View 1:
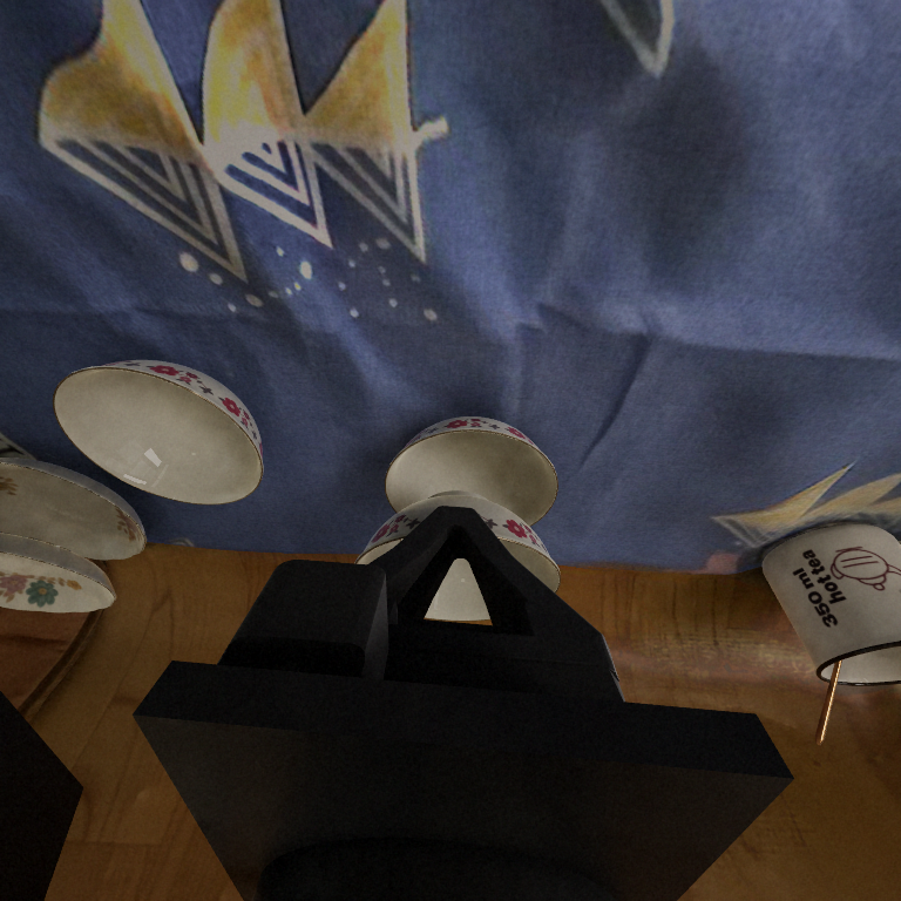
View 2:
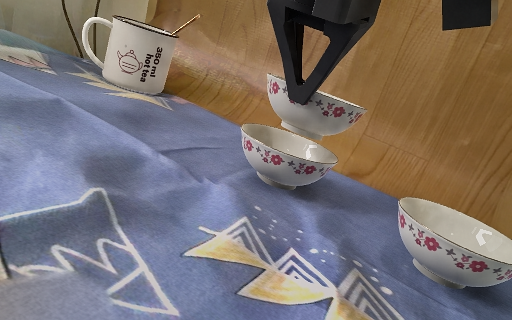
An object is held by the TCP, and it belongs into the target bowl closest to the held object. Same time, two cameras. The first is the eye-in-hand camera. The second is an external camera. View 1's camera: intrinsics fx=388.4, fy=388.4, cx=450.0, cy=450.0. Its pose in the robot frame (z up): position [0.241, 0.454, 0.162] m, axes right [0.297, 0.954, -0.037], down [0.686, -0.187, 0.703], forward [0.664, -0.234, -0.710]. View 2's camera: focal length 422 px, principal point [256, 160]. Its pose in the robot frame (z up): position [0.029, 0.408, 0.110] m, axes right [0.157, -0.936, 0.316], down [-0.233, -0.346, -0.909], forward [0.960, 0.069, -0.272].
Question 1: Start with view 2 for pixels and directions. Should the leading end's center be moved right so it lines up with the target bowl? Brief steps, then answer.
Leading end at [301, 132], target bowl at [289, 142]
Gap along the axis ≈ 12.2 mm
Pushed straight in, it lands at [296, 145]
Its miss has a component of 7.1 px right
Scale that way ≈ 1.13 px/mm
Offset = 7.1 / 1.13 = 6.3 mm
Answer: No

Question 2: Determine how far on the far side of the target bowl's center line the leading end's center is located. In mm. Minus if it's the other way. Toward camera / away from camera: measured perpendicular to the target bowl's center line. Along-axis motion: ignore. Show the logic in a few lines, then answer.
View 2: leading end at [301, 132], target bowl at [289, 142]
View 1: leading end at [457, 512], target bowl at [470, 494]
Let g be the gap along the axis, d the offset away from view 2's camera, and s the offset to the right in view 2
s ≈ 6.3 mm
In view 2 it looks 11.6 mm out along the axis: 0.98 g + 0.21 d = 11.6
In view 1 it looks 9.6 mm out along the axis: 0.78 g + 0.61 d + 0.17 s = 9.6
Solving: g = 12.2 mm, d = -1.6 mm
Answer: -1.6

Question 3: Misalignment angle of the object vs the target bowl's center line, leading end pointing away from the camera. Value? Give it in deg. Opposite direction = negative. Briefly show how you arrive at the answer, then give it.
If it were straight, the object would be seen about 80° from end-on
It's seen about 83° from end-on
Its tail end leans 83 - 80 = 3° away from the camera, so its leading end points towards the camera
Answer: -3
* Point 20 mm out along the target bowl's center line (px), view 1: [470, 525]
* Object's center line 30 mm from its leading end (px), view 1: [456, 568]
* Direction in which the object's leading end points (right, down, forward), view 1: [0.03, -0.74, 0.67]
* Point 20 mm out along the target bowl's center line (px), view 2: [297, 121]
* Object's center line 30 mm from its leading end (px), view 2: [313, 99]
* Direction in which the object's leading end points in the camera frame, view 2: [-0.34, 0.92, 0.22]
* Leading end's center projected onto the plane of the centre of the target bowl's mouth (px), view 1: [458, 494]
